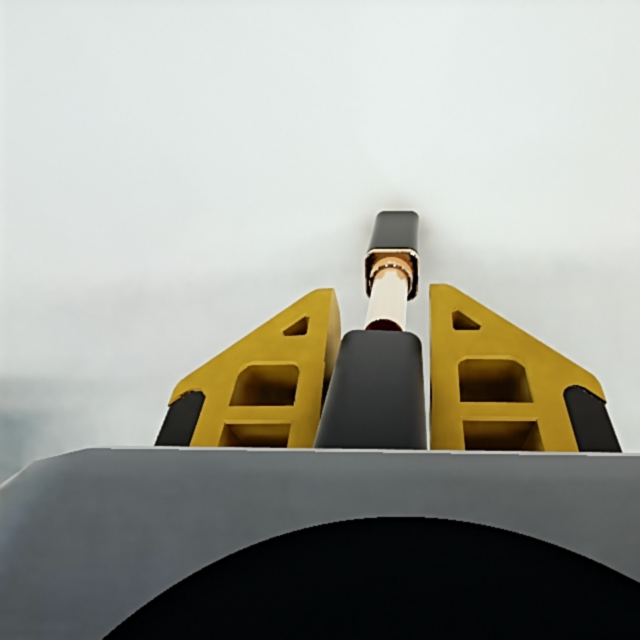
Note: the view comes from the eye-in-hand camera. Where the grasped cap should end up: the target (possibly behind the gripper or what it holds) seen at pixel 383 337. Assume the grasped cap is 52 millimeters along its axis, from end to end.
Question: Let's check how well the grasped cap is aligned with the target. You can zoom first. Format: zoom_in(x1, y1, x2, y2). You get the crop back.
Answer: zoom_in(210, 130, 500, 420)
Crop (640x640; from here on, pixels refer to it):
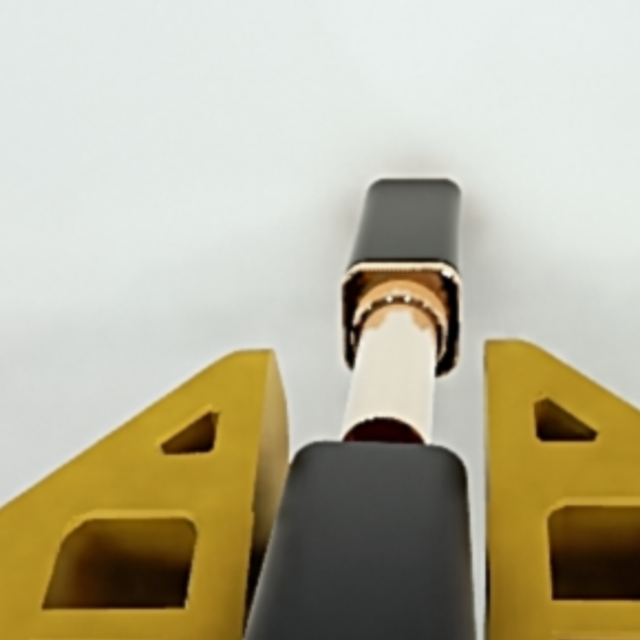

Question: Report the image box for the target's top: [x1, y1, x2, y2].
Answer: [336, 415, 430, 499]

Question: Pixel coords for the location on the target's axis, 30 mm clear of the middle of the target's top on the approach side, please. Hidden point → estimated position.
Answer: (362, 621)

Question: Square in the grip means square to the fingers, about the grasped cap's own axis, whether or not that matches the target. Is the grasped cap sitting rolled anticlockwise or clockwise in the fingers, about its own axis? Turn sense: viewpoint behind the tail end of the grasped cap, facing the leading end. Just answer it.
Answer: Clockwise

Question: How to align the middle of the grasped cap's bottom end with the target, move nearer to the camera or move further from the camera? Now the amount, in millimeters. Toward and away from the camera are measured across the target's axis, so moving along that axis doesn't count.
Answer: 4.5 mm further

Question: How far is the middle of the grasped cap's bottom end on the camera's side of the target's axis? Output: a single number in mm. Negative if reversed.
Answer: +4.5

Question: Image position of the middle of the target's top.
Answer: (383, 457)

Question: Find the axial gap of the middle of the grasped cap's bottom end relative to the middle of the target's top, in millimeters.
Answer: 21.9

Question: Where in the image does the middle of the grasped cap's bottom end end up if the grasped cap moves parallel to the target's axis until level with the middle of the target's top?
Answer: (389, 417)

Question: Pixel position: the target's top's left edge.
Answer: (337, 451)

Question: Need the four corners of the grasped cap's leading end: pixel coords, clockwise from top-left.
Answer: (288, 438), (469, 445), (461, 607), (288, 597)

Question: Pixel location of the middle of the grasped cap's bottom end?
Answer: (376, 524)

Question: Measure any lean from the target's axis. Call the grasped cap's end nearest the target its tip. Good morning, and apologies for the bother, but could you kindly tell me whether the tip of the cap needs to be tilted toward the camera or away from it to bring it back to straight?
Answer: Toward

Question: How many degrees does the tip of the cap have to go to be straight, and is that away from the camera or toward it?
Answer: 4°, toward the camera
